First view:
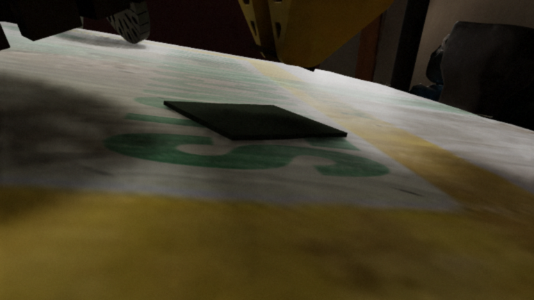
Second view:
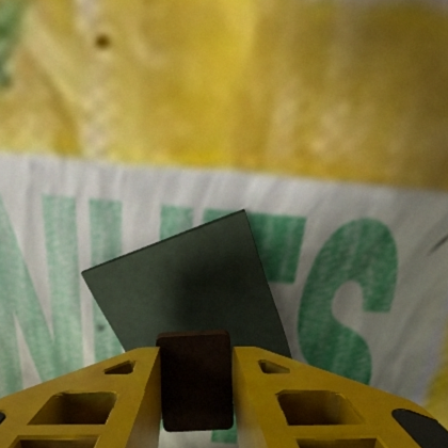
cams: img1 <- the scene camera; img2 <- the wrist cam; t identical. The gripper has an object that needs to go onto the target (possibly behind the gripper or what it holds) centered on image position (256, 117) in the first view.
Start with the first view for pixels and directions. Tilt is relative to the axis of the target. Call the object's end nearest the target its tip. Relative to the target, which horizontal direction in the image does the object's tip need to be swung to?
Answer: Right

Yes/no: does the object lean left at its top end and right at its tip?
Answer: no

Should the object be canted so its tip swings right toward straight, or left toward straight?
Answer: Right

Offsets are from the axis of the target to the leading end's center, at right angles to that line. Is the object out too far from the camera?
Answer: Yes

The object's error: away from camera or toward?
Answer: Away from the camera.

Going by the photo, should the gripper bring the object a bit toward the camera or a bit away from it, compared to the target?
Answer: A bit toward the camera, 1.9 mm.

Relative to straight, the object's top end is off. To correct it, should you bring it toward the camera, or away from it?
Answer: toward

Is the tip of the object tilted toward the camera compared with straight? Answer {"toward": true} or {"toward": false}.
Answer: {"toward": true}

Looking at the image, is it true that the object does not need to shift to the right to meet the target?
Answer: Yes

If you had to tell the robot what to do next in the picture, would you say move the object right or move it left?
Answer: I'd say move it left.
